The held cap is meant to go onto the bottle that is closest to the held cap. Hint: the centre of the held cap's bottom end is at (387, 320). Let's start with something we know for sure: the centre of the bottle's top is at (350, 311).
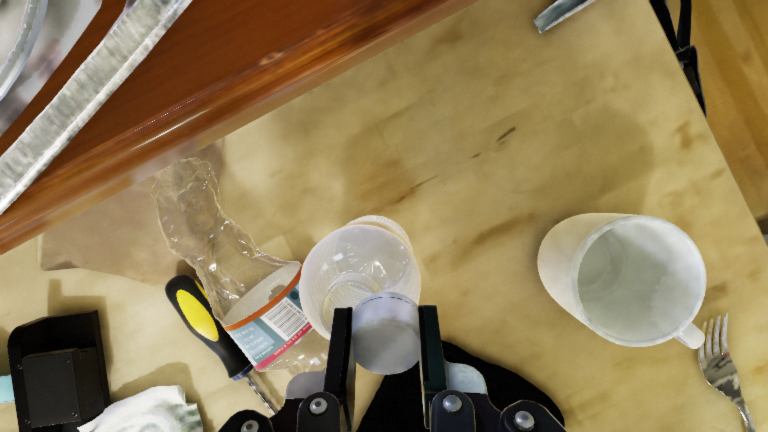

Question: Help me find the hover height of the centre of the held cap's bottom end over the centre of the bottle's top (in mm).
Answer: 14.6

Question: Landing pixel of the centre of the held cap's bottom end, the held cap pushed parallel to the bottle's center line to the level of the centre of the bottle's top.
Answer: (387, 310)

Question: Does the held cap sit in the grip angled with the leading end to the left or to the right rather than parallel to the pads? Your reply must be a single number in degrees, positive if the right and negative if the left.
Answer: 1

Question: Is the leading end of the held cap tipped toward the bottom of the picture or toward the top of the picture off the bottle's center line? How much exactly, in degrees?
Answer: 22° up

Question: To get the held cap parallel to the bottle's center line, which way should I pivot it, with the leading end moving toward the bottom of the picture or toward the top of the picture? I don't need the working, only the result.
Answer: Down

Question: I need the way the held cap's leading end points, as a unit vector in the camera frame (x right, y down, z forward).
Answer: [0.03, -0.42, 0.91]

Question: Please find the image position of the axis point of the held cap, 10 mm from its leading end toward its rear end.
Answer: (386, 337)

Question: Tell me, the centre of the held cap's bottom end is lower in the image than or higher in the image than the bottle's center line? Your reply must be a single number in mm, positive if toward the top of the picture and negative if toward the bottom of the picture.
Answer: 0.4

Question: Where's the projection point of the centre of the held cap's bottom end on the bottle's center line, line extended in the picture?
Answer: (346, 320)
